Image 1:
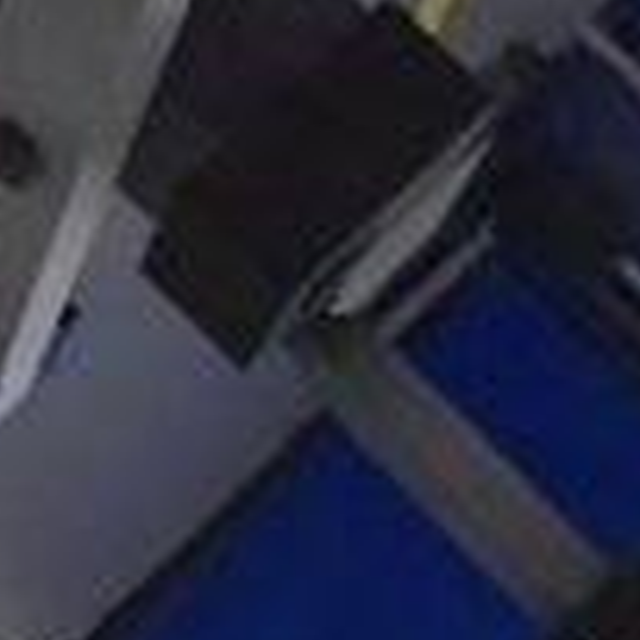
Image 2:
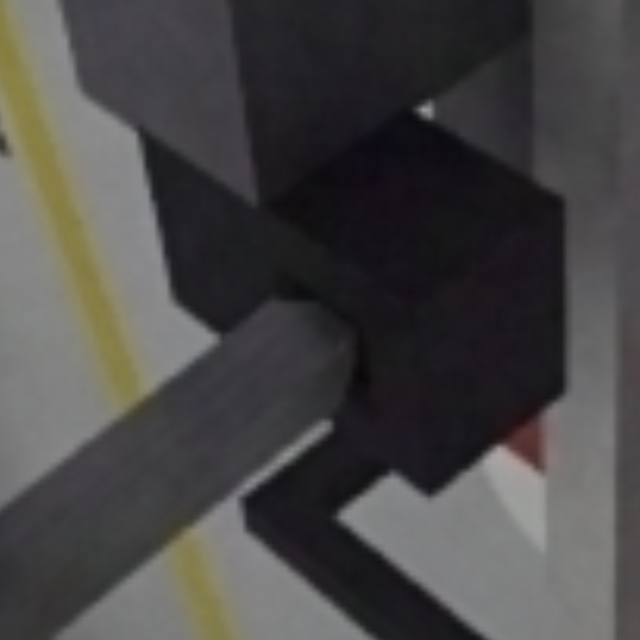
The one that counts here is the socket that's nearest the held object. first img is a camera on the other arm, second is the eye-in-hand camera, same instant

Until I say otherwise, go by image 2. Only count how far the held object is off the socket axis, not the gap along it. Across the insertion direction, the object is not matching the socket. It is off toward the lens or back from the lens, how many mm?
Toward the lens, 9.4 mm.
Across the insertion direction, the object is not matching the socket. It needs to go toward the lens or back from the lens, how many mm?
Back from the lens, 9.4 mm.
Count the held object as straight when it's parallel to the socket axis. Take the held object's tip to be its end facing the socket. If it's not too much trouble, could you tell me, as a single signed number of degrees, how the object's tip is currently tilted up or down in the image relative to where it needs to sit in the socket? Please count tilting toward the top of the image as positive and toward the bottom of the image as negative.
+2°
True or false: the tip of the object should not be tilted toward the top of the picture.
True
